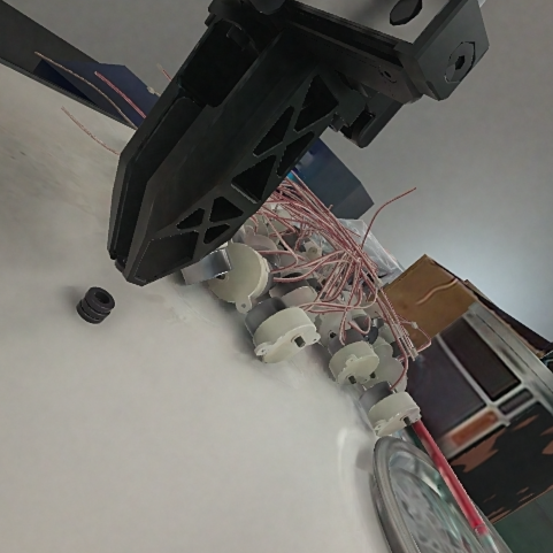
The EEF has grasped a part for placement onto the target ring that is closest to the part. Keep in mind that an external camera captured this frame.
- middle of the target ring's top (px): (102, 297)
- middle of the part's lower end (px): (129, 268)
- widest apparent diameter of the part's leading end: 32 px
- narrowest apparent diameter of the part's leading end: 15 px
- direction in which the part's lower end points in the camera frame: [-0.53, 0.77, 0.35]
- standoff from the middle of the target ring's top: 14 mm
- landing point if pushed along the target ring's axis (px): (102, 297)
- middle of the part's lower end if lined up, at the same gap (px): (129, 268)
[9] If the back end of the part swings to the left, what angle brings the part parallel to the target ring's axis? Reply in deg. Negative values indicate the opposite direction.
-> -13
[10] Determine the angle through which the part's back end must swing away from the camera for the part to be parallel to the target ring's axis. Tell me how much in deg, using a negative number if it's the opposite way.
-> 2
